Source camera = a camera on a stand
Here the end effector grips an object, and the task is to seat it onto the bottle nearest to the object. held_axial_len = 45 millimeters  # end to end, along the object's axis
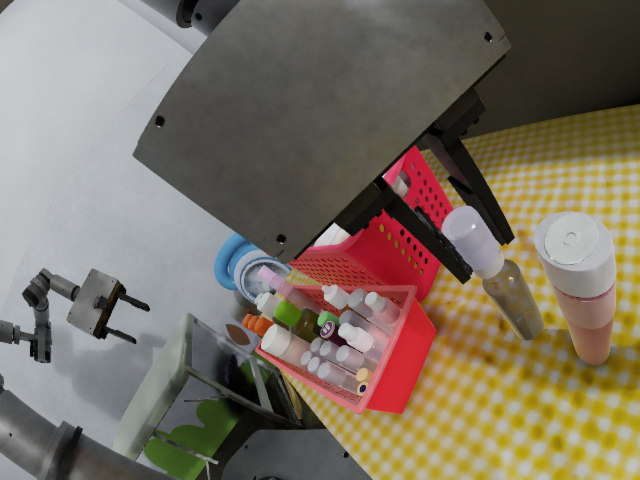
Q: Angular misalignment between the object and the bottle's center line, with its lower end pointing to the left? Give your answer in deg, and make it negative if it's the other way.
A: 0
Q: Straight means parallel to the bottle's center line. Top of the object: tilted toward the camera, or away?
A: Toward
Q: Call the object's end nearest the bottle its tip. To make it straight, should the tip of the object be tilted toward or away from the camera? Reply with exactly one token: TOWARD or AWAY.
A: TOWARD
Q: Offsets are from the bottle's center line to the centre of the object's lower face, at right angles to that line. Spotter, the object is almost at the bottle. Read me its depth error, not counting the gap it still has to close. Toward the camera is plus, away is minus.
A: +2.7 mm
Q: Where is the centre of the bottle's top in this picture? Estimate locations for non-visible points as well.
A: (496, 271)
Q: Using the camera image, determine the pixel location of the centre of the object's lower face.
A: (488, 263)
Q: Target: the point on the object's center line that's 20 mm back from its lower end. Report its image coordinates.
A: (476, 246)
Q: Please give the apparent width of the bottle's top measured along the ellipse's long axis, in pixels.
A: 25
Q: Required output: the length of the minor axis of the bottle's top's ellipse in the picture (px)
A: 19
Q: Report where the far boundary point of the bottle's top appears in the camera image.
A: (491, 263)
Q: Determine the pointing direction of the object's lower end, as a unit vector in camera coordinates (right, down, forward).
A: [0.72, 0.57, 0.39]
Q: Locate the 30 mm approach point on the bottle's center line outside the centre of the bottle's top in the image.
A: (480, 246)
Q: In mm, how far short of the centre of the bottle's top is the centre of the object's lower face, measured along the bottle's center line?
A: 15.3 mm
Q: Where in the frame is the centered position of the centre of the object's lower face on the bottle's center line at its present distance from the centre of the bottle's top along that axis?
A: (488, 259)
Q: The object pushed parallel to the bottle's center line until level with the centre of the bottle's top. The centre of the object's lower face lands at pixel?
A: (496, 275)
